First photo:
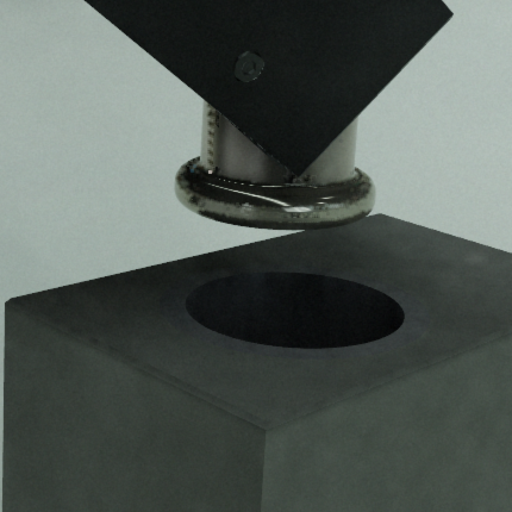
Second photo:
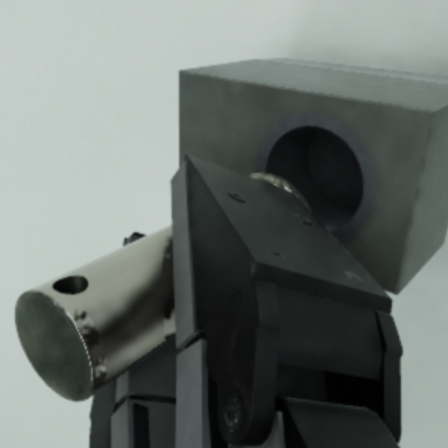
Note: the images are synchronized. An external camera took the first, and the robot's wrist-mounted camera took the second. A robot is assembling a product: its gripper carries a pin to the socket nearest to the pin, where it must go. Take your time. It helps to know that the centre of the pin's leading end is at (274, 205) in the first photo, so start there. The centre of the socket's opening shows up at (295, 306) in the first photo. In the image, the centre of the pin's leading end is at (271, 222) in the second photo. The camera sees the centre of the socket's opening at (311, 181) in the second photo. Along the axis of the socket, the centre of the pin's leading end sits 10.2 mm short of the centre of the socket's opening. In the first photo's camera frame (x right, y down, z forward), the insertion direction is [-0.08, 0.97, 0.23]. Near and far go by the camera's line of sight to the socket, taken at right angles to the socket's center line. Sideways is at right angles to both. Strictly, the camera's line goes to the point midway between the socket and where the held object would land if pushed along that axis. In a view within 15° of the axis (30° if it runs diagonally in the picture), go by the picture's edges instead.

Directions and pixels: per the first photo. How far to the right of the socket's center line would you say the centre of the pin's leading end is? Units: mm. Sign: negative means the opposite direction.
-3.5
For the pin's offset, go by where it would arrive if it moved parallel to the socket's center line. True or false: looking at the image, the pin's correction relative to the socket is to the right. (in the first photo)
True
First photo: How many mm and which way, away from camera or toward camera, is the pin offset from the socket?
9.7 mm away from the camera.
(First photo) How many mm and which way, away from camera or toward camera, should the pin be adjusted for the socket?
9.7 mm toward the camera.
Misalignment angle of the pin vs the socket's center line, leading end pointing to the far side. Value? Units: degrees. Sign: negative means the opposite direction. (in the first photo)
0
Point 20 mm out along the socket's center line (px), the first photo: (307, 149)
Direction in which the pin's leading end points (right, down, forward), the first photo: [-0.08, 0.97, 0.23]
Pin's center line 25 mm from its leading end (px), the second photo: (207, 259)
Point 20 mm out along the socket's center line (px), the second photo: (267, 203)
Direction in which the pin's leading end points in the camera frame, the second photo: [0.60, -0.34, 0.73]
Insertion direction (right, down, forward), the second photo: [0.59, -0.34, 0.73]
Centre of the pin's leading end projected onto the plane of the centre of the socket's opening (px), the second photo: (292, 210)
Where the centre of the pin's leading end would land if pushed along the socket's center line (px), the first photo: (269, 280)
